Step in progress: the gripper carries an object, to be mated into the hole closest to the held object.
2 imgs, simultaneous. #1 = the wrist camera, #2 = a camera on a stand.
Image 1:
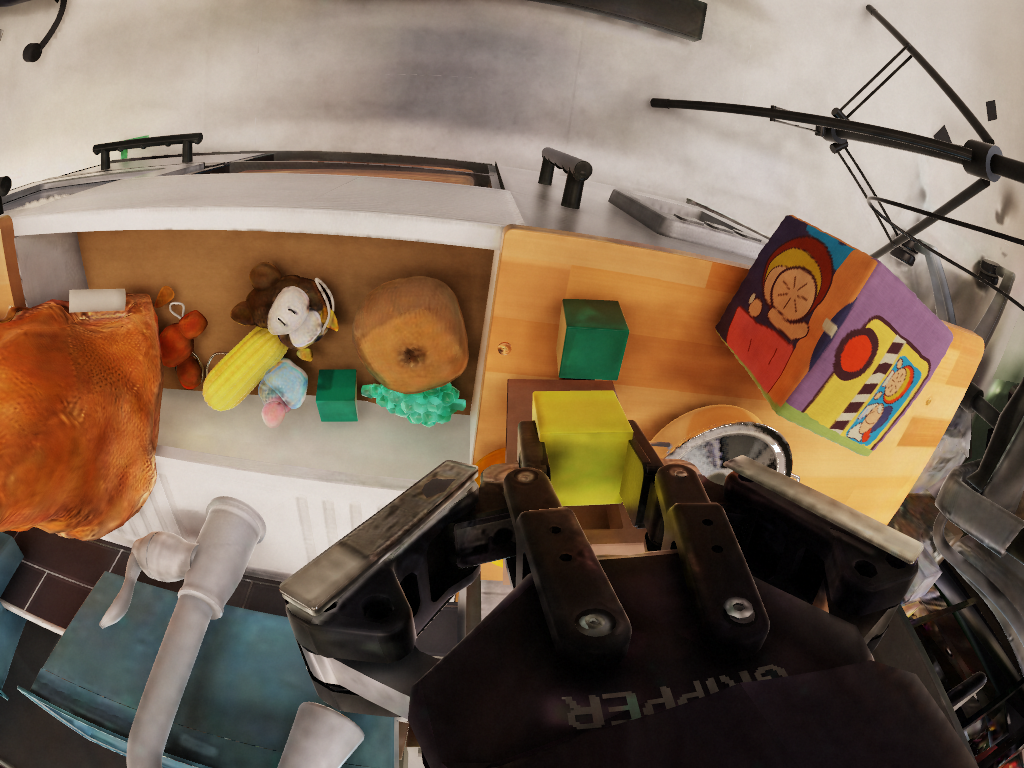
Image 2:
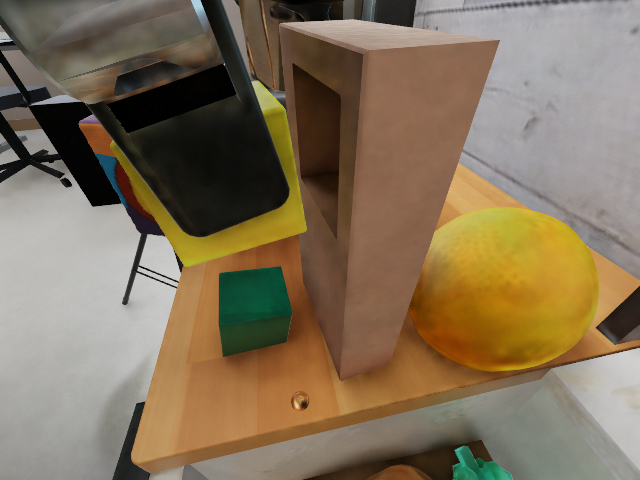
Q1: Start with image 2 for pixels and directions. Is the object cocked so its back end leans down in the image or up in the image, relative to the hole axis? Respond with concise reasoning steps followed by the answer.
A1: Leading end at (283, 154)
10 mm back along its center line: (243, 163)
If it were straight, that would be at (243, 160)
The difference has a component of 3.2 px down in the image
At about 4.31 px/mm, that's 3.2 / 4.31 = 0.7 mm
Its back end leans asin(0.7 / 10) = 4° that way, so its leading end points up in the image
Answer: Down

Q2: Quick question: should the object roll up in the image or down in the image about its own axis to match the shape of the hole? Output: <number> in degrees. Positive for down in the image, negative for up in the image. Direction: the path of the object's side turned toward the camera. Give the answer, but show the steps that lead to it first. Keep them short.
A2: Across its leading end, its midline runs from (270, 90) to (293, 202)
Matched to the hole, that would run from (270, 91) to (292, 201)
So it's rolled about 2° up in the image
Answer: 2

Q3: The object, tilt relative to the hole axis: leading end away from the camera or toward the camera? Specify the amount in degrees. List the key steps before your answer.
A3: If it were straight, the object would be seen about 81° from end-on
It's seen about 82° from end-on
Its back end leans 82 - 81 = 1° away from the camera, so its leading end points toward the camera
Answer: Toward, 1°

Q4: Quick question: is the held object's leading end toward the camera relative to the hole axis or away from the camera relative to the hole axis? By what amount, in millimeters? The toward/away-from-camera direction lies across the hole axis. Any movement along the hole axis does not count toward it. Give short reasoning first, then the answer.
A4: Image 2: leading end at (283, 154), hole at (314, 150)
Image 1: leading end at (574, 480), hole at (571, 496)
Let g be the gap along the axis, d the offset away from image 2's camera, and s the offset downward in image 2
s ≈ -0.2 mm
In image 2 it looks 7.9 mm out along the axis: 0.96 g + 0.27 d = 7.9
In image 1 it looks 0.3 mm across the axis (right is positive): 0.82 d - 0.57 s = 0.3
Solving: g = 8.2 mm, d = 0.2 mm
Answer: Away, 0.2 mm

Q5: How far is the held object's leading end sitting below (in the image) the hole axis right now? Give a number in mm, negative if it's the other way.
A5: -0.2
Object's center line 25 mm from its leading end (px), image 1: (579, 421)
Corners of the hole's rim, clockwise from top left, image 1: (524, 467), (609, 467), (623, 528), (526, 529)
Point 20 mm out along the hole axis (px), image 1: (576, 455)
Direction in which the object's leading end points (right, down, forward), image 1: [-0.01, 0.90, 0.44]
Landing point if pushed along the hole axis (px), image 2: (313, 149)
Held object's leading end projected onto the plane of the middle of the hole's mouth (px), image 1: (572, 496)

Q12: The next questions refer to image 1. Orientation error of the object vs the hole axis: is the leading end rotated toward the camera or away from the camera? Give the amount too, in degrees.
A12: Toward, 4°

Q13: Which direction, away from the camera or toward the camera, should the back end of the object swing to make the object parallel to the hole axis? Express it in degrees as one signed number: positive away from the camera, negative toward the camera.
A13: -4
